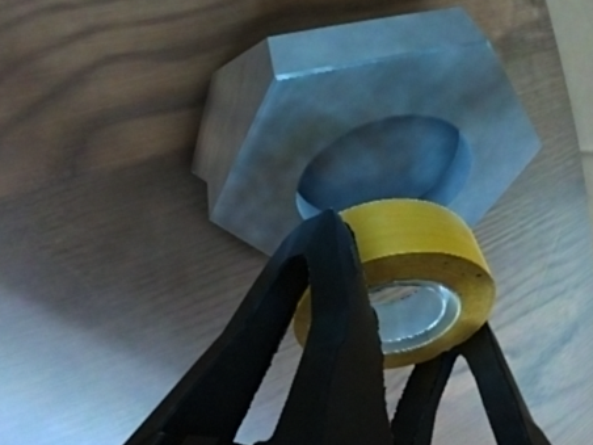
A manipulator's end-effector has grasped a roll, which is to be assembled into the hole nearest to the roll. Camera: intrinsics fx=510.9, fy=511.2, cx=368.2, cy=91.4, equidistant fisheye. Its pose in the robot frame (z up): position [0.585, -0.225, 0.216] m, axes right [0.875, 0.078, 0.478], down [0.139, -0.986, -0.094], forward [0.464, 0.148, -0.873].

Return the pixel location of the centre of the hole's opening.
(387, 185)
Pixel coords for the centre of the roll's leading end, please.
(383, 268)
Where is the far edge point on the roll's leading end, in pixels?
(403, 316)
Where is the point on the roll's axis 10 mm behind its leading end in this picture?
(390, 294)
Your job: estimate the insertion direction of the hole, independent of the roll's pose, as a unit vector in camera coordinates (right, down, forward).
[-0.26, -0.60, 0.75]
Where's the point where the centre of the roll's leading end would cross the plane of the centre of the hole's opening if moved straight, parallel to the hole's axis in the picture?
(358, 192)
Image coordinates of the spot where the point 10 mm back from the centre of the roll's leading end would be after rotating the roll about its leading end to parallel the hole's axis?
(393, 297)
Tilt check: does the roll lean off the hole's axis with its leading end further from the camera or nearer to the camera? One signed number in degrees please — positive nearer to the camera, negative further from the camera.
-9.7
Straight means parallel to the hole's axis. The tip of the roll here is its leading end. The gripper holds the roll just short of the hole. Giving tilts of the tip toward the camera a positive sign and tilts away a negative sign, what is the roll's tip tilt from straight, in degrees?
-9.7°
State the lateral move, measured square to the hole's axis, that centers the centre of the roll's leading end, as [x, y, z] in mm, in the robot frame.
[8.6, 3.0, 3.3]
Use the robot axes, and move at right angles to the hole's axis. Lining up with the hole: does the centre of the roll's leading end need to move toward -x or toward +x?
+x
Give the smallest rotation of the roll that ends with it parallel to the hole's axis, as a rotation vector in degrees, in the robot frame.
[6, 6, 6]
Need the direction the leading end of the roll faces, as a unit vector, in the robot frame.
[0.19, 0.60, -0.78]
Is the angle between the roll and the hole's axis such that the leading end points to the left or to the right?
right
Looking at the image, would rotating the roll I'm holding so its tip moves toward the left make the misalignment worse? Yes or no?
No
